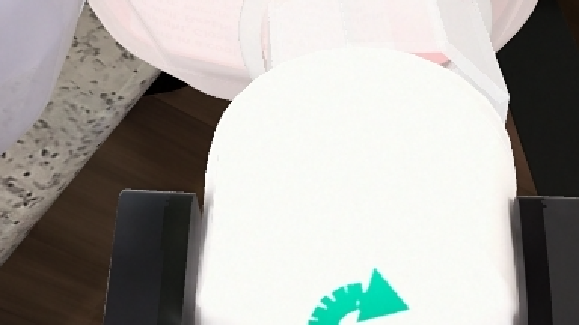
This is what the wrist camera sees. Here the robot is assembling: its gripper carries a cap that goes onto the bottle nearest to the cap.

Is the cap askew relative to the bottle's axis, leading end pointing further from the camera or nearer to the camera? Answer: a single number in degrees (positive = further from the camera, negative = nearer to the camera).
+1
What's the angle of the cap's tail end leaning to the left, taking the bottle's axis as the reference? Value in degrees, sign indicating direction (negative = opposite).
+6
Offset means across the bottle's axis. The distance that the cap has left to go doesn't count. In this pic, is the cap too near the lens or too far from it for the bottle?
Too near
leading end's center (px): (360, 170)
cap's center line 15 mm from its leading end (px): (360, 272)
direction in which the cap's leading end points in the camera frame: [0.03, -0.54, 0.84]
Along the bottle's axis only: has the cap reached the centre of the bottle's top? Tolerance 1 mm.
no
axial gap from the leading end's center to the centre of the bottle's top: 6 mm
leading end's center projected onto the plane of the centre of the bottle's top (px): (355, 137)
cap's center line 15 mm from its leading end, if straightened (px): (376, 272)
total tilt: 6°
